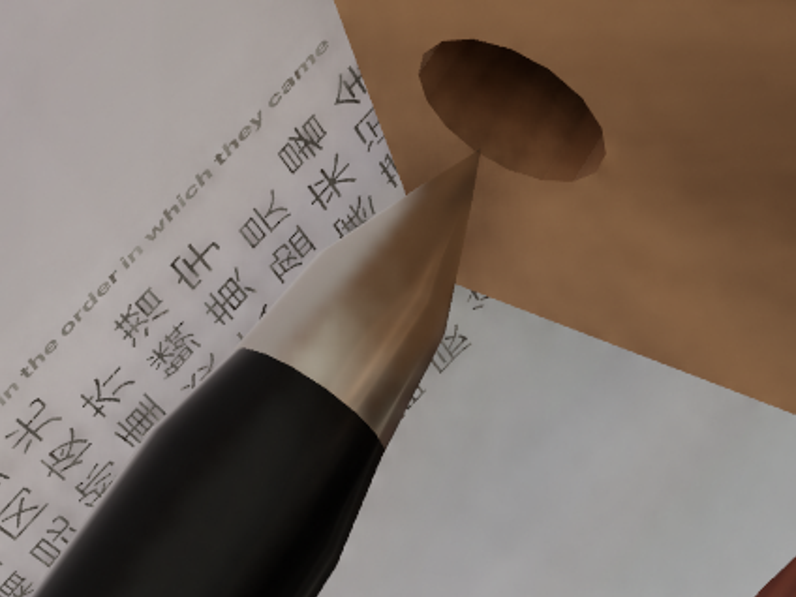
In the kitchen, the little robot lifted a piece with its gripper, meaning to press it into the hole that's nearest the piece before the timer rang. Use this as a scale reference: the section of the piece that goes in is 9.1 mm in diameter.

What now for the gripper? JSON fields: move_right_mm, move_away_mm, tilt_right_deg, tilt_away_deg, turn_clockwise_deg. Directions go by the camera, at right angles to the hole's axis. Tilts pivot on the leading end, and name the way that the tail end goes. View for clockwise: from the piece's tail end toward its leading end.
{"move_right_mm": 0.2, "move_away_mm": -0.4, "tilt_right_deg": 1, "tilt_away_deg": -2, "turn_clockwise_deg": 0}
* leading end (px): [481, 148]
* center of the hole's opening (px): [509, 113]
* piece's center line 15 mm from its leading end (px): [307, 404]
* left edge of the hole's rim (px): [421, 57]
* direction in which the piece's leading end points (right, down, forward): [0.57, -0.77, 0.30]
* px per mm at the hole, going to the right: 21.2
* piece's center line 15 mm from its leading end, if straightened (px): [311, 403]
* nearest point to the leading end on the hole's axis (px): [486, 147]
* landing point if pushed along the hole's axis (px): [503, 114]
